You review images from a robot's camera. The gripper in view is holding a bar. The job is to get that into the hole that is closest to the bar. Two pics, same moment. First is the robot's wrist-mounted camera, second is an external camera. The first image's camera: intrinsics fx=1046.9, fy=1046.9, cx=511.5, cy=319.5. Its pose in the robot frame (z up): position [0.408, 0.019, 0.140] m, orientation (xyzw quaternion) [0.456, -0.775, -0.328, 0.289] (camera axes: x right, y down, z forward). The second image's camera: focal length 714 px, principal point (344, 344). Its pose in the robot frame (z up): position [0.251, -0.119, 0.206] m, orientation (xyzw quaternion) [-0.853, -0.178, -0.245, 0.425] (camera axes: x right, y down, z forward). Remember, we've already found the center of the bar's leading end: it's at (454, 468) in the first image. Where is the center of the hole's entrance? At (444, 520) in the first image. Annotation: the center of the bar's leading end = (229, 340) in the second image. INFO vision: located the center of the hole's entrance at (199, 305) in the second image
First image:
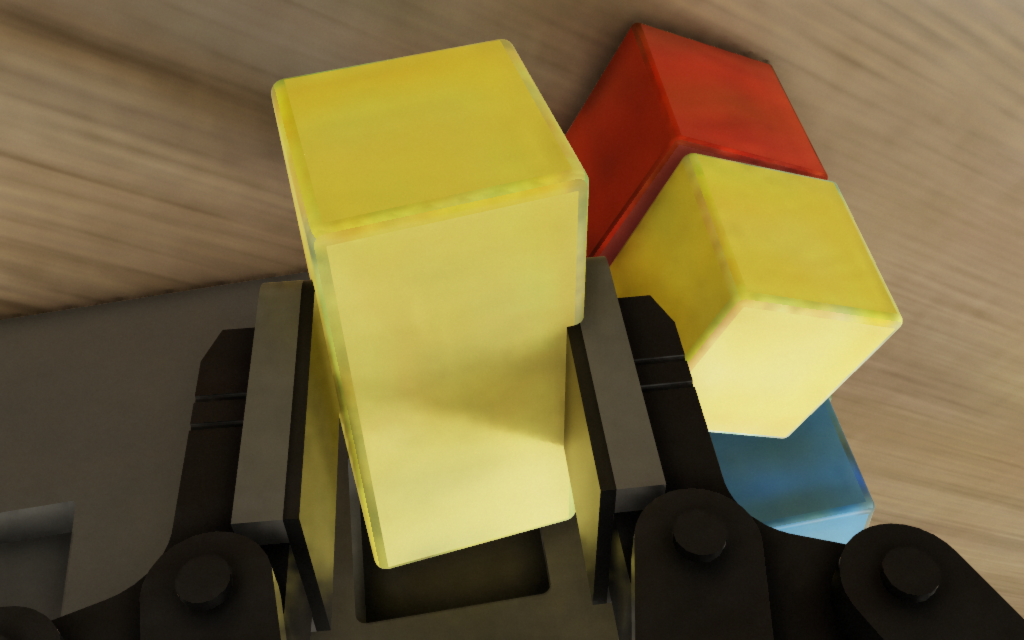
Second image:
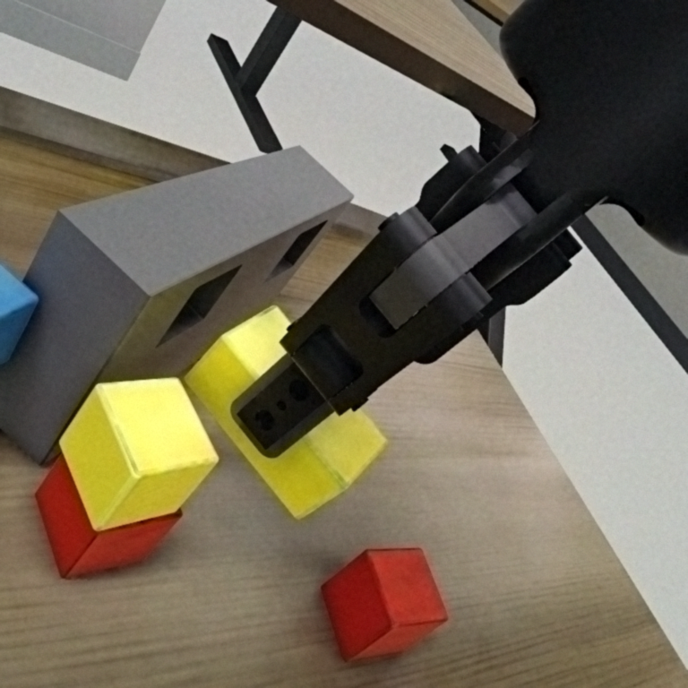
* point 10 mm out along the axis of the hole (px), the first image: (436, 490)
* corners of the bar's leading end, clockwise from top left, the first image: (339, 420), (518, 376), (579, 521), (378, 576)
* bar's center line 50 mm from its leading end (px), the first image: (428, 206)
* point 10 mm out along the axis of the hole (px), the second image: (221, 325)
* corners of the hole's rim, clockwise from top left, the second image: (196, 288), (243, 263), (203, 319), (154, 349)
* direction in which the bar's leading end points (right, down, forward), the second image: [-0.64, -0.77, 0.04]
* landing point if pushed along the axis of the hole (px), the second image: (194, 307)
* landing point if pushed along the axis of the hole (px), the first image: (465, 518)
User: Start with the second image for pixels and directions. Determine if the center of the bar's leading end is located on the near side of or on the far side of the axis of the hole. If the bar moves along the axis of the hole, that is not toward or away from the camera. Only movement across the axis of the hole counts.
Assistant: near side
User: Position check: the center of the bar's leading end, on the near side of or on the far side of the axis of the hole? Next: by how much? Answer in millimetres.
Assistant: near side, 3 mm
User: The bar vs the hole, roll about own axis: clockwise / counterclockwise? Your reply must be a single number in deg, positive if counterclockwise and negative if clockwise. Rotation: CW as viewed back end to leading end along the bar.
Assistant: 9
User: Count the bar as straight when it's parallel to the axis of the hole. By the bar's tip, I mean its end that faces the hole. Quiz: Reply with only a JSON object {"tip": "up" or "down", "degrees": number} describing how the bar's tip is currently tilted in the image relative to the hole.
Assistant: {"tip": "up", "degrees": 7}
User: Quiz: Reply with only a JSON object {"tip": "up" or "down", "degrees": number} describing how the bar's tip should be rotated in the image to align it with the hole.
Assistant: {"tip": "down", "degrees": 7}
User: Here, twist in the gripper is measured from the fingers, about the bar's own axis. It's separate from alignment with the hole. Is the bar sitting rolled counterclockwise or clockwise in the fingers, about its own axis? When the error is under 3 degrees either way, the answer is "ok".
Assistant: counterclockwise
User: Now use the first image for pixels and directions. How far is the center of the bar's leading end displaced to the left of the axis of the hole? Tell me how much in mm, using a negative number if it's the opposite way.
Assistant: -3
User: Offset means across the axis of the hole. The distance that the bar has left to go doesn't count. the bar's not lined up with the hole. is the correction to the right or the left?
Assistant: to the left
